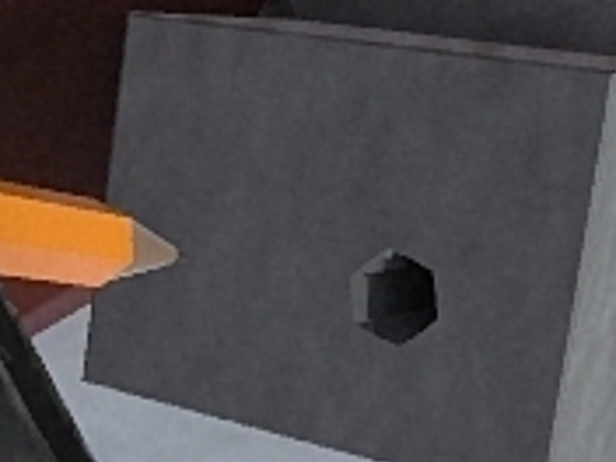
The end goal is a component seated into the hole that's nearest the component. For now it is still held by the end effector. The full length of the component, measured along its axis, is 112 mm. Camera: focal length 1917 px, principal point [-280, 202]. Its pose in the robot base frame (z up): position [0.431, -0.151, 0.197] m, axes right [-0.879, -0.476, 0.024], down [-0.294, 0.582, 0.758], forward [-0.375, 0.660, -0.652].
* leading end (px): [189, 258]
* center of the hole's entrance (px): [393, 297]
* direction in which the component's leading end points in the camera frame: [0.66, 0.10, 0.75]
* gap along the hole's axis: 29 mm
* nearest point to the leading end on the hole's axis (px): [263, 323]
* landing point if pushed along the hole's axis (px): [323, 239]
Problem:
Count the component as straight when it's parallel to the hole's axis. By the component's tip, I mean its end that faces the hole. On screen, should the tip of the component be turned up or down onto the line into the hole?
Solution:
up
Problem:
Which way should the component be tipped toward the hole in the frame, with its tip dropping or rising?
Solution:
rising
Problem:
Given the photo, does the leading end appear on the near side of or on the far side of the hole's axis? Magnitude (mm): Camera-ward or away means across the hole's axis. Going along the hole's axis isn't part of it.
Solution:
far side, 6 mm
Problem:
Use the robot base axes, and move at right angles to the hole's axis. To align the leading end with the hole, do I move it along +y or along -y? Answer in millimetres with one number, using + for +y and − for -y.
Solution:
-2
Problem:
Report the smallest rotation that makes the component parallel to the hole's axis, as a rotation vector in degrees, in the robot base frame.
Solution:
[-4, -6, 5]
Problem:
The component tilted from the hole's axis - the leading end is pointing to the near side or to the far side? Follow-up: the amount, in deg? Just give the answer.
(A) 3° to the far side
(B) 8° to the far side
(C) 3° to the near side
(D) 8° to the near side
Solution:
A
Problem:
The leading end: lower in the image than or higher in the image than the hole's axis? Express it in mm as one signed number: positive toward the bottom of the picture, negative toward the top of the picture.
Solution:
-7
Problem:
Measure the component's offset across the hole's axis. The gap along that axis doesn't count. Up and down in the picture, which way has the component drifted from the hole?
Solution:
Up
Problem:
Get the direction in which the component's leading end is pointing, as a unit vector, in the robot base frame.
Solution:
[-0.89, 0.24, -0.40]
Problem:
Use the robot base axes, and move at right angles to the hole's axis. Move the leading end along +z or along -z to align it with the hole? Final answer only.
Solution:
+z
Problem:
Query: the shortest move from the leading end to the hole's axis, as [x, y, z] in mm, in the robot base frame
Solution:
[-4.9, -2.5, 7.8]
